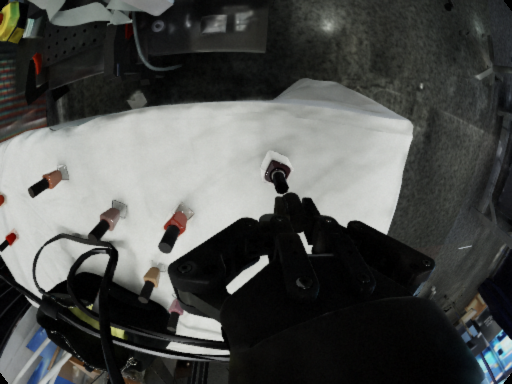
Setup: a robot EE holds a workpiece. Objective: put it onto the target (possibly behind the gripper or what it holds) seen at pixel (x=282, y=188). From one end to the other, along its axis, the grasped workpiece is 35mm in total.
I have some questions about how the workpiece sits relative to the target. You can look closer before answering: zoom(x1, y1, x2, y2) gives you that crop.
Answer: zoom(230, 160, 330, 260)
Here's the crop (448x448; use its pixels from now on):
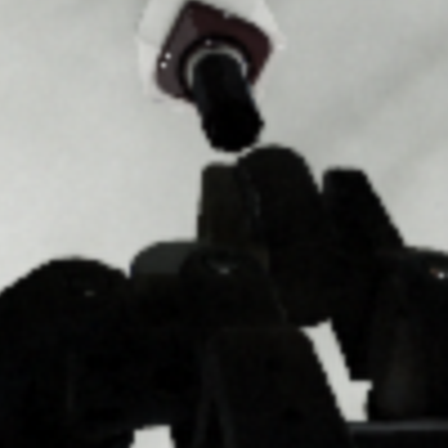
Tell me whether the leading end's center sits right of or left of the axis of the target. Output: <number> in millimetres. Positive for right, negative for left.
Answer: +3
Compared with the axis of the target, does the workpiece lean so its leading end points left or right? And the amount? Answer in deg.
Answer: Right, 0.4°
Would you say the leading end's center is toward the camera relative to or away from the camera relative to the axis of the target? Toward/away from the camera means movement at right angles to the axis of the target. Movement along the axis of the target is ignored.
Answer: Away
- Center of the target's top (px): (233, 127)
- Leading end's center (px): (268, 184)
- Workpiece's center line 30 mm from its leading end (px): (296, 273)
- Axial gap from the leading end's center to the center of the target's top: 21 mm
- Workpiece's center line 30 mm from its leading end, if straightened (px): (297, 272)
